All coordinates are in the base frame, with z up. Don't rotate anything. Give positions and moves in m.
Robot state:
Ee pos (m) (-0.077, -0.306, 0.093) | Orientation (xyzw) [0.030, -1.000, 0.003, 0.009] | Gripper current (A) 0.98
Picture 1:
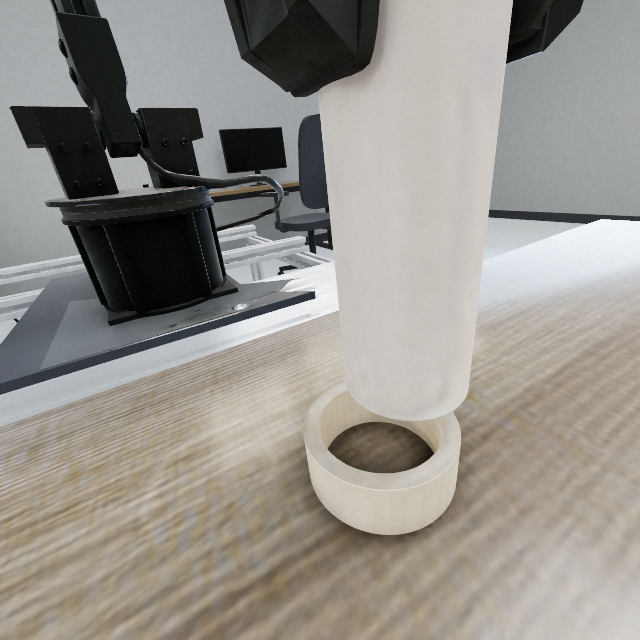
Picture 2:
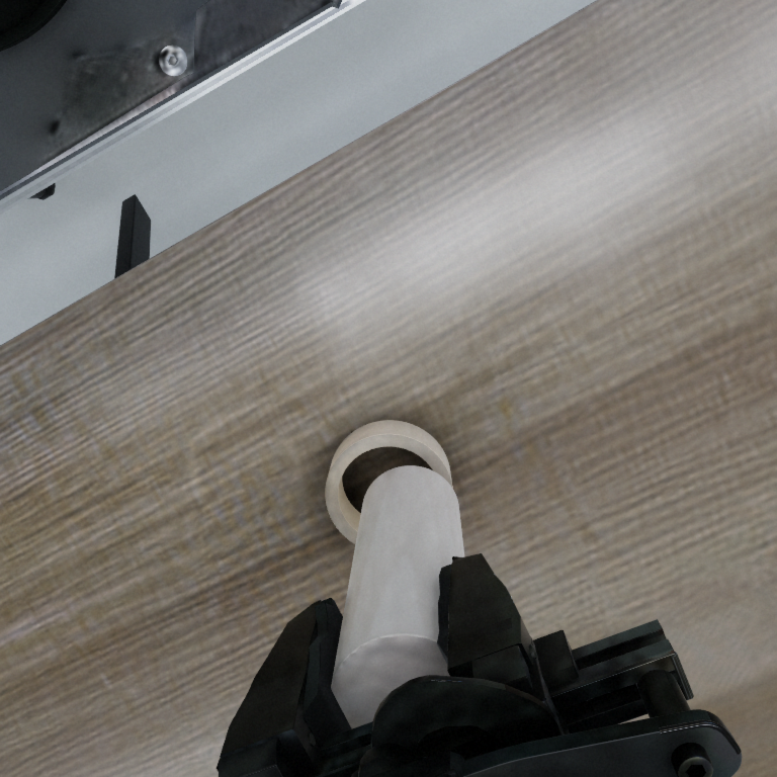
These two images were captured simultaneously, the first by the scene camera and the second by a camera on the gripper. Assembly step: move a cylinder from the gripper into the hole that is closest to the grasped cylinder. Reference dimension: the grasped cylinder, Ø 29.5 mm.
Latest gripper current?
0.98 A
